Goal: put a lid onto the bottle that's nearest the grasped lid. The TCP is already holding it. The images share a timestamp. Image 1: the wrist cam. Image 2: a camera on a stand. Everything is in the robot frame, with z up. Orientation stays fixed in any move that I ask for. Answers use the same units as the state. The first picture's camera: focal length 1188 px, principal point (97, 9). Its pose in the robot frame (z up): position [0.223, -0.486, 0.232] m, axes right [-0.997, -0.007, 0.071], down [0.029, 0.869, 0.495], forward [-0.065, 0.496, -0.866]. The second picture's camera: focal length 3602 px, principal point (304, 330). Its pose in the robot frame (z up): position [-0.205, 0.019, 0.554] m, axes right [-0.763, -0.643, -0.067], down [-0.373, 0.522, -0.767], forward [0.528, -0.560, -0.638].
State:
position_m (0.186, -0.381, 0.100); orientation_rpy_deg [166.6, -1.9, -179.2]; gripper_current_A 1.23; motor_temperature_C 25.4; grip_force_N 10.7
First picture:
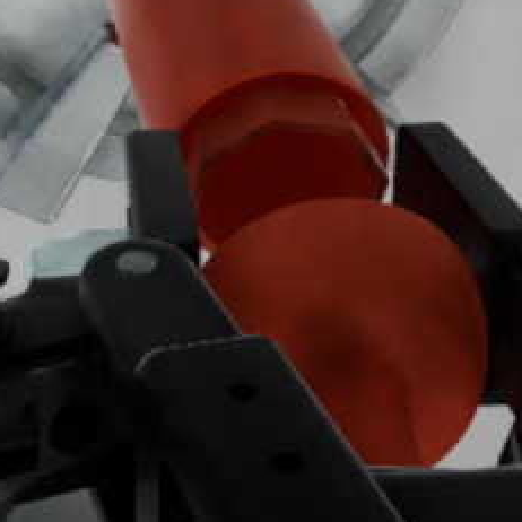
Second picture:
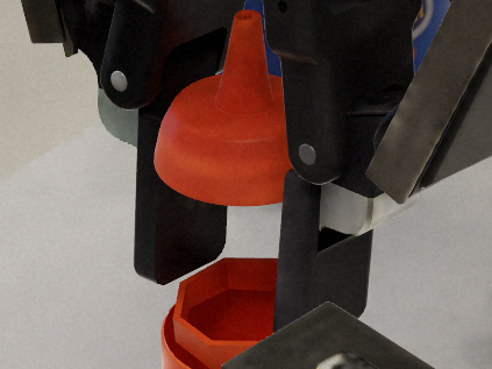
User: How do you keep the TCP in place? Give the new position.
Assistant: (0.186, -0.381, 0.100)
